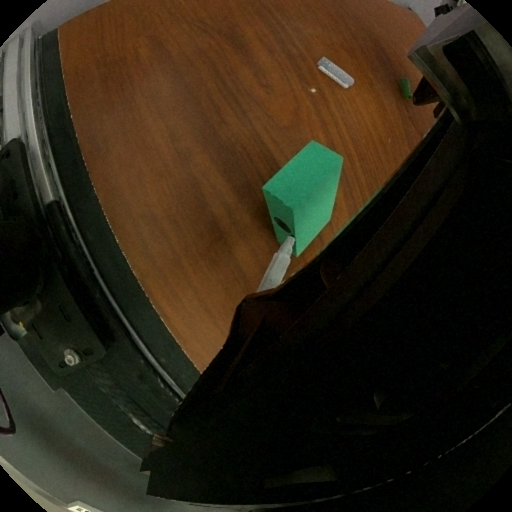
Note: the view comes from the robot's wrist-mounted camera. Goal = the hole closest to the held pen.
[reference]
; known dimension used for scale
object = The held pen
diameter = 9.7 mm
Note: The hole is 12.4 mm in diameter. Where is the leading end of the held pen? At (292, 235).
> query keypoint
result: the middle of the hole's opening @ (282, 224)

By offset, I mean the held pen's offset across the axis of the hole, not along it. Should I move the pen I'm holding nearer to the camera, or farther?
I should move it farther.
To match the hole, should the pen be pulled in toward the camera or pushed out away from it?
Pushed out
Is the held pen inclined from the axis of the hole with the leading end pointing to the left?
Yes
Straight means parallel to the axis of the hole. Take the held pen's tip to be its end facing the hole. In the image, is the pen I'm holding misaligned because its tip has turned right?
No
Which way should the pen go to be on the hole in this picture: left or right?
left
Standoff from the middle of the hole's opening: 2 mm
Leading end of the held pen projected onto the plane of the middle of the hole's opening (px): (295, 232)
